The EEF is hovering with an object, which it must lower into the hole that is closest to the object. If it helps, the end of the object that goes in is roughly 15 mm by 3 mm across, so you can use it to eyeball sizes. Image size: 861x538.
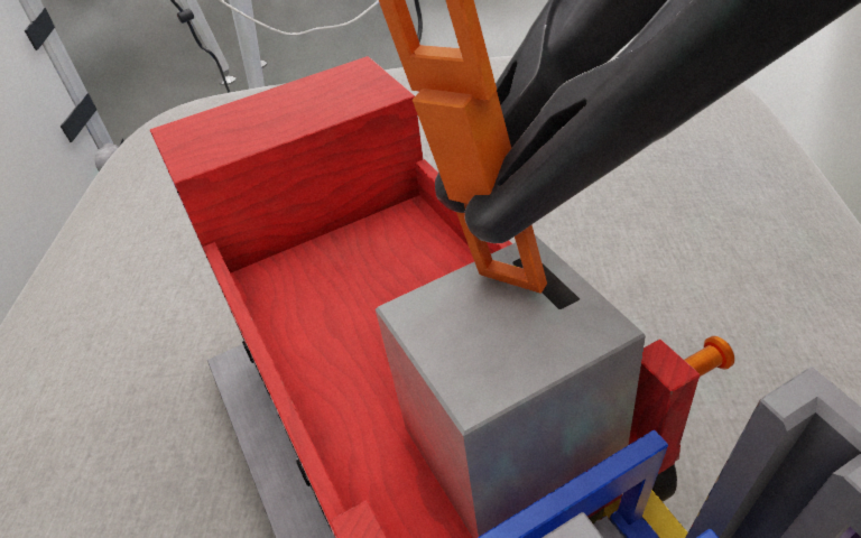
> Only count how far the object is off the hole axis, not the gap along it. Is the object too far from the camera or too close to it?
Too close to the camera, by 1 mm.
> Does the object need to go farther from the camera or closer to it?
Farther from the camera, by 1 mm.
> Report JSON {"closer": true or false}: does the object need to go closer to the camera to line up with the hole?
{"closer": false}
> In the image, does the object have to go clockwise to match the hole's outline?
Yes.
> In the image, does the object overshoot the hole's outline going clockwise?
No.
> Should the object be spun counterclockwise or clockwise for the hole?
Clockwise
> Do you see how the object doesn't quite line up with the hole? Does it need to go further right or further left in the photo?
It needs to go further right.
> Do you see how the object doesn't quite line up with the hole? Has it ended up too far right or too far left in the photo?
It's ended up too far left.
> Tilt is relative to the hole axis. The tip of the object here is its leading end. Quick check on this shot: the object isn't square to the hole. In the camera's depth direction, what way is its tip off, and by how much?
Away from the camera, 5°
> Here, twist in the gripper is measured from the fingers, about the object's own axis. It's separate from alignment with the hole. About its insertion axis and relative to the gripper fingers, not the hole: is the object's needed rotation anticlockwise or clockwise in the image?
clockwise
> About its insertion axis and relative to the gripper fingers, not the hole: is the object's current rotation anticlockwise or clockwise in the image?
anticlockwise
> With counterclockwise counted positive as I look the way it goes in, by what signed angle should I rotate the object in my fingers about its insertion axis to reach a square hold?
-28°
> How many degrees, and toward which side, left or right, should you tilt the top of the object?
10 degrees, right
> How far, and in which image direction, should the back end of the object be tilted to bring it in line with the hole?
10° to the right
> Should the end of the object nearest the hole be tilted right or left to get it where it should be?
left
